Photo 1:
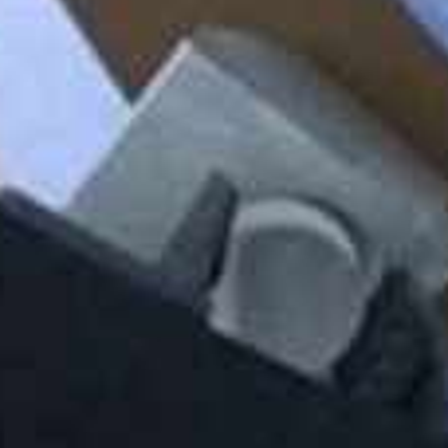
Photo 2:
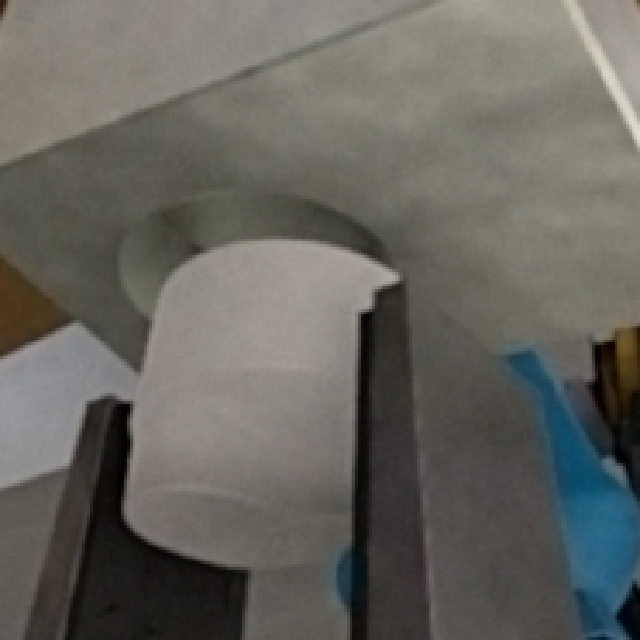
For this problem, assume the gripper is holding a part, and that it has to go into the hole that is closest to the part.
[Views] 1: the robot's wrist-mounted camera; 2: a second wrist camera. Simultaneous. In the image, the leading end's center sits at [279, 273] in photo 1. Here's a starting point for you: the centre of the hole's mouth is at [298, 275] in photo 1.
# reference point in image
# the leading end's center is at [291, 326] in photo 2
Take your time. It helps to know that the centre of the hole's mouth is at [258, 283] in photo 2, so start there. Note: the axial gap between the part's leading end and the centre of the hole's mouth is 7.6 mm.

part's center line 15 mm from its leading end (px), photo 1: [278, 301]
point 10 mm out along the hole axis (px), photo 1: [299, 292]
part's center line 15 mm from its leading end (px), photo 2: [281, 443]
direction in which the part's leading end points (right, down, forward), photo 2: [0.12, -0.69, 0.71]
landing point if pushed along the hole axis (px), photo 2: [296, 273]
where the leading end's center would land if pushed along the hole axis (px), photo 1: [279, 260]

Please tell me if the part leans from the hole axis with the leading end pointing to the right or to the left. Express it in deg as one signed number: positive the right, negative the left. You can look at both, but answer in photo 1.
1

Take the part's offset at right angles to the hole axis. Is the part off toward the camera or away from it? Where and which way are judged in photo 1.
toward
